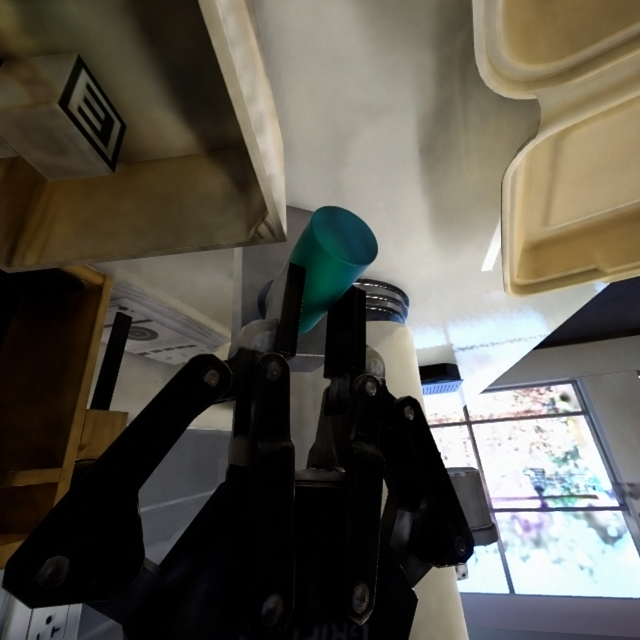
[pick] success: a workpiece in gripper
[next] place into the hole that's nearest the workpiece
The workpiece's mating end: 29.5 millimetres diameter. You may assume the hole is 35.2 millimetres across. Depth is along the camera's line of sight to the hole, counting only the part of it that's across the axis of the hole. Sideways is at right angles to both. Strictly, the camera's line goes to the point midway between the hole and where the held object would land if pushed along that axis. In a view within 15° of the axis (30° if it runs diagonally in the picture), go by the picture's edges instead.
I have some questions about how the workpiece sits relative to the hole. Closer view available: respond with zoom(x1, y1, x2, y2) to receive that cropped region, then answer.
zoom(150, 180, 380, 410)
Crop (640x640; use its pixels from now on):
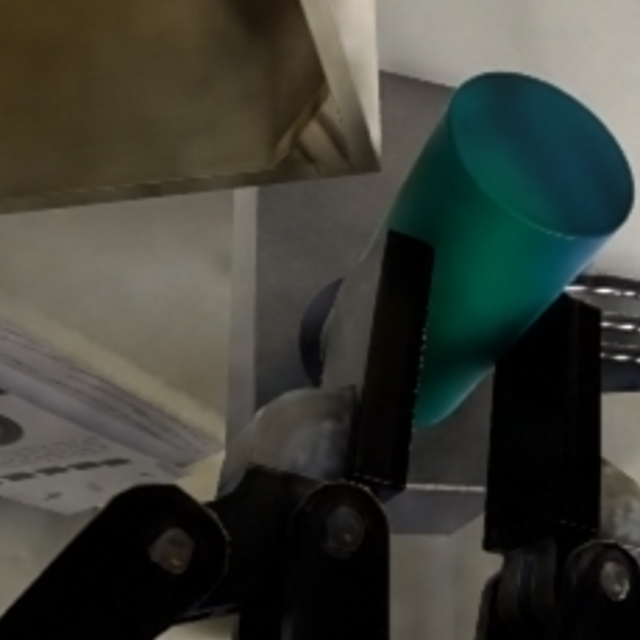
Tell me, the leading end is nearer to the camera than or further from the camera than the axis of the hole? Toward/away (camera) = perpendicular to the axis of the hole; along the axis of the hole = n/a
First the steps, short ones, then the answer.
Leading end at (394, 359), hole at (386, 349)
Gap along the axis ≈ 7.6 mm
Pushed straight in, it lands at (382, 375)
Its miss has a component of 23.5 px nearer to the camera
Scale that way ≈ 4.32 px/mm
Offset = 23.5 / 4.32 = 5.4 mm
So: nearer
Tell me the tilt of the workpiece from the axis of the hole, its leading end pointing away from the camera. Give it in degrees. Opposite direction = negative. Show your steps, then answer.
Leading end at (394, 359)
50 mm back along its center line: (516, 190)
If it were straight, that would be at (503, 212)
The difference has a component of 26.7 px further from the camera
At about 5.13 px/mm, that's 26.7 / 5.13 = 5.2 mm
Its back end leans asin(5.2 / 50) = 6° that way, so its leading end points nearer to the camera
So: -6
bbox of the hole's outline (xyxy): [298, 272, 467, 431]
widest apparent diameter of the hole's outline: 176 px
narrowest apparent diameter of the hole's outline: 149 px
